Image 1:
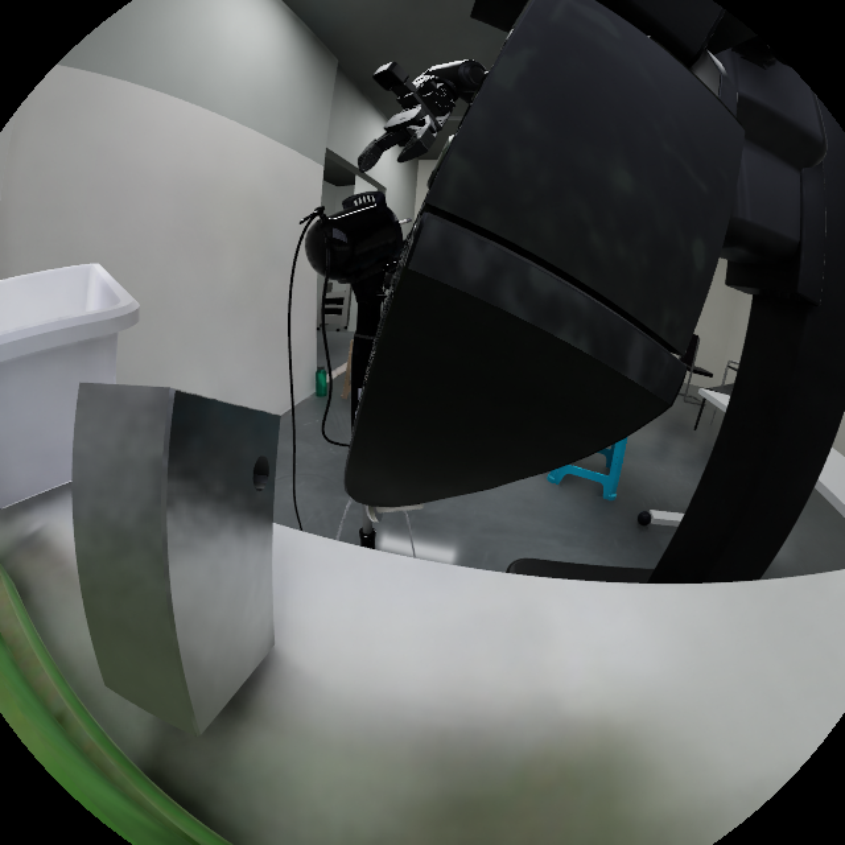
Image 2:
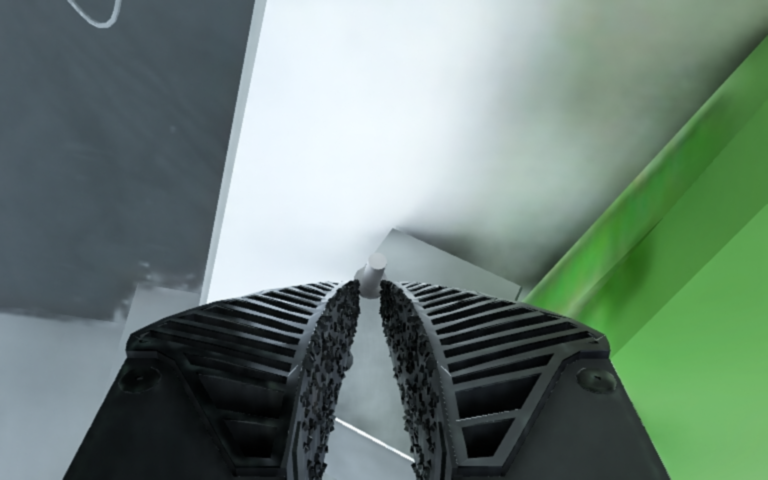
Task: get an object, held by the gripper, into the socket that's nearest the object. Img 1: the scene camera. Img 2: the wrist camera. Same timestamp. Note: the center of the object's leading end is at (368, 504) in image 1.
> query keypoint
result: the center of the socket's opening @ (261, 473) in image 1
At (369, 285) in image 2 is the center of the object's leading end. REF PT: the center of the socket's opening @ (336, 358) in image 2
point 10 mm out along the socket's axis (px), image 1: (301, 479)
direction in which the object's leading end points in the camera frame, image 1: [-0.98, 0.14, 0.12]
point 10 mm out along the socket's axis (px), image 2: (341, 333)
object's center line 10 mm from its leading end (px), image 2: (376, 263)
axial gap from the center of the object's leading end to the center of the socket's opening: 25.6 mm
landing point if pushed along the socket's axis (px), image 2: (353, 355)
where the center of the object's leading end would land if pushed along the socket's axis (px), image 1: (254, 488)
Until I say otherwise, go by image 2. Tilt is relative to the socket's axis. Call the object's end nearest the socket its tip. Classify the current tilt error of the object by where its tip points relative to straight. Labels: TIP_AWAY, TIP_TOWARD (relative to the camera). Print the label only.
TIP_AWAY
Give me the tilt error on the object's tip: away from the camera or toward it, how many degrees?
Away from the camera, 14°
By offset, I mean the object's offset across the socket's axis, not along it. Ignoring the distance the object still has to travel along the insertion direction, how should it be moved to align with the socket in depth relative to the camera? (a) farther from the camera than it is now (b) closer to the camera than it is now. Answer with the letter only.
b
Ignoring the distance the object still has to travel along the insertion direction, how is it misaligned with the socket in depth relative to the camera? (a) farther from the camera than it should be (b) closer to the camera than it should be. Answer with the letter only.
a
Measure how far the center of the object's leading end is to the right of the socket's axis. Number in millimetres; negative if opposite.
+3.9
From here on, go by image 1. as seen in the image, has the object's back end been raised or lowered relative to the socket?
it's been raised.
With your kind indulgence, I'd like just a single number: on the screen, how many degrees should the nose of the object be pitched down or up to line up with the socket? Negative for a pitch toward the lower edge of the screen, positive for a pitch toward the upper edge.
+11°
